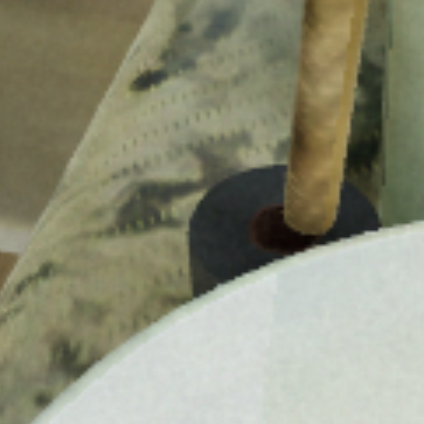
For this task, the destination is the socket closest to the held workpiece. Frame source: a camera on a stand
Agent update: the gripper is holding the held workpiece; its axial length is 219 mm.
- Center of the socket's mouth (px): (285, 228)
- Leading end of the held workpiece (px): (309, 216)
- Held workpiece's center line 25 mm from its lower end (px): (331, 37)
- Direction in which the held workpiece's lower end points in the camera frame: [-0.11, 0.46, 0.88]
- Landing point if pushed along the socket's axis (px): (308, 287)
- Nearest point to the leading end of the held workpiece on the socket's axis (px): (285, 157)

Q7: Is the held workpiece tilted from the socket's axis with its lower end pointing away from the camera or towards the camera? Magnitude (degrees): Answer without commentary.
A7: Away, 11°

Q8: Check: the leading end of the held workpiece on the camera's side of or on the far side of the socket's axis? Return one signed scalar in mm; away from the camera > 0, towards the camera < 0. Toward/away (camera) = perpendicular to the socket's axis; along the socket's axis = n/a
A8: -9

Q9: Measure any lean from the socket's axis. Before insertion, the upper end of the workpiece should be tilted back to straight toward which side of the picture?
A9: Left
